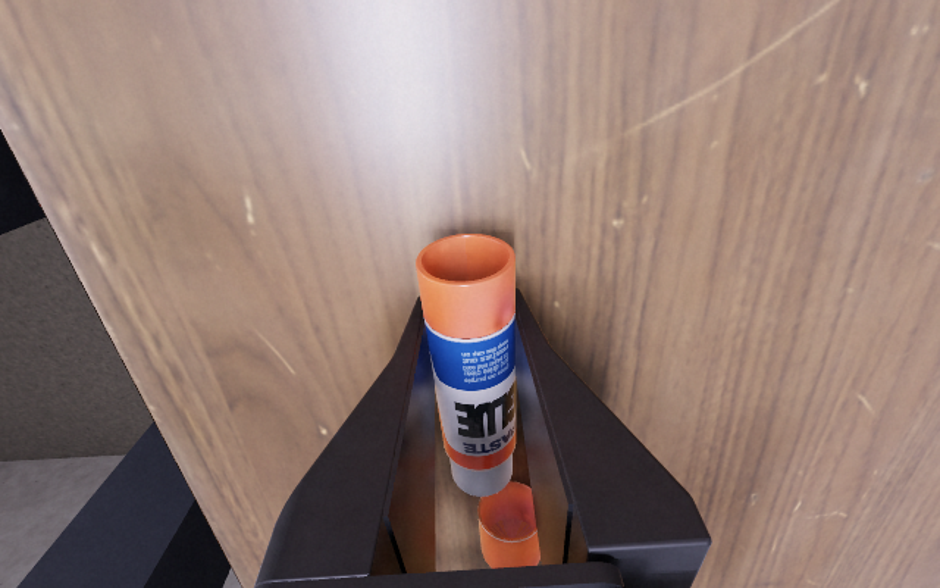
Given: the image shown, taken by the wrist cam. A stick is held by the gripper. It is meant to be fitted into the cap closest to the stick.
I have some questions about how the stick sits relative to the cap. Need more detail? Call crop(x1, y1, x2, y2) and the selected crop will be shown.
crop(330, 240, 660, 570)
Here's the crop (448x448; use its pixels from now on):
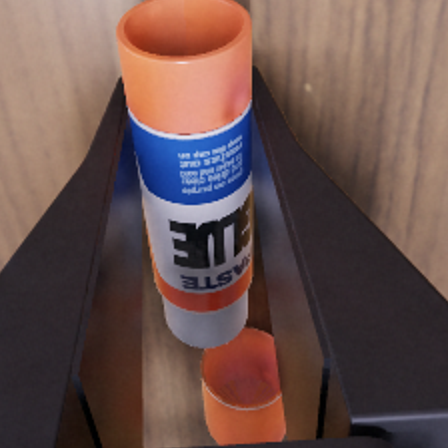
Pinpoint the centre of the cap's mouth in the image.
(245, 364)
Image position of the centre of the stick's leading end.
(206, 308)
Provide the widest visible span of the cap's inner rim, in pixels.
84
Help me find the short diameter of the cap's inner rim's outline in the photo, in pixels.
74
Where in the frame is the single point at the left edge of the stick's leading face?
(165, 310)
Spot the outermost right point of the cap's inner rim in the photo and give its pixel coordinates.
(287, 363)
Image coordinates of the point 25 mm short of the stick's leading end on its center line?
(202, 254)
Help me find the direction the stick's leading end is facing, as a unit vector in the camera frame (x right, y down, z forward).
[0.06, 0.81, 0.58]
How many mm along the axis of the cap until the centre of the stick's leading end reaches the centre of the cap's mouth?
23.1 mm
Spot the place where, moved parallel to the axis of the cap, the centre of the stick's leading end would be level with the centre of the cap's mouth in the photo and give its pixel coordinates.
(210, 360)
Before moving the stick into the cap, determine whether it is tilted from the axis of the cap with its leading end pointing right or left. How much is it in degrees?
0.1 degrees left
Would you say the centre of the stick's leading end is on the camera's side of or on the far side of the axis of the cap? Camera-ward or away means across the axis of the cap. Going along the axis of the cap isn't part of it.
Far side
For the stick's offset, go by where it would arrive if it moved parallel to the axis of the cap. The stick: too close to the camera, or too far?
Too far
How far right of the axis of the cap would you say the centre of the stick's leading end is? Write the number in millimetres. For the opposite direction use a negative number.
-10.6
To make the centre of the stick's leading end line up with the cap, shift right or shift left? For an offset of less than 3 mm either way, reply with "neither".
Right
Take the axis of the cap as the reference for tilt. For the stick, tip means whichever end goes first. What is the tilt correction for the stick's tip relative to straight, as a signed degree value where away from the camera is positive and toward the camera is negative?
-7.6°
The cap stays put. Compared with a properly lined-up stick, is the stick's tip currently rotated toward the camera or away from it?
The tip is rotated 7.6° away from the camera.
